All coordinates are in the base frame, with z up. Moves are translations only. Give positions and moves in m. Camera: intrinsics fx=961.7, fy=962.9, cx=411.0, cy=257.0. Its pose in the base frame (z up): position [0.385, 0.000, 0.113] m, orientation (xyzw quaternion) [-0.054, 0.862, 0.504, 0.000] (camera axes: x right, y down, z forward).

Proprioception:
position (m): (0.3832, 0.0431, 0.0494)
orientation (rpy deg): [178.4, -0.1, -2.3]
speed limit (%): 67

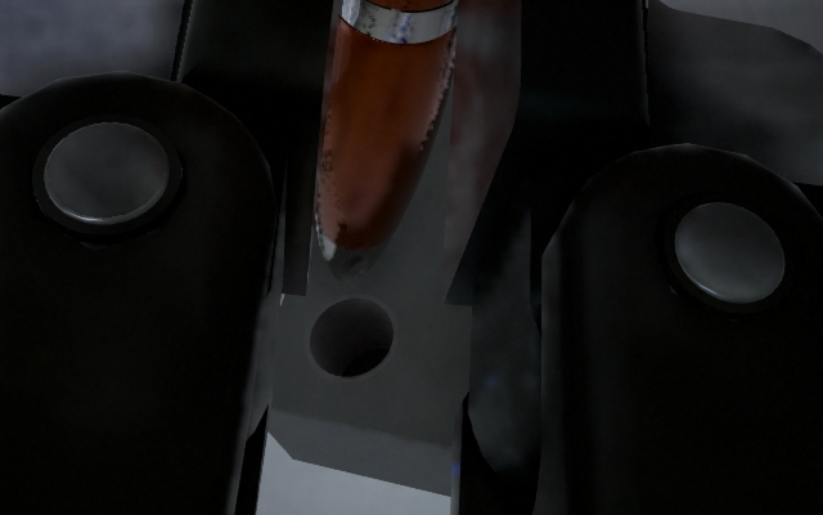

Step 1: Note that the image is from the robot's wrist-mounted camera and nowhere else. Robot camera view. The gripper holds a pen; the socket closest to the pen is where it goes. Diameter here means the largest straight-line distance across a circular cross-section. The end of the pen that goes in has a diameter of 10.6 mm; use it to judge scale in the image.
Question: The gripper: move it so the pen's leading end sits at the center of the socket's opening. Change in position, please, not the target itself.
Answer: (-0.0014, 0.0086, 0.0056)
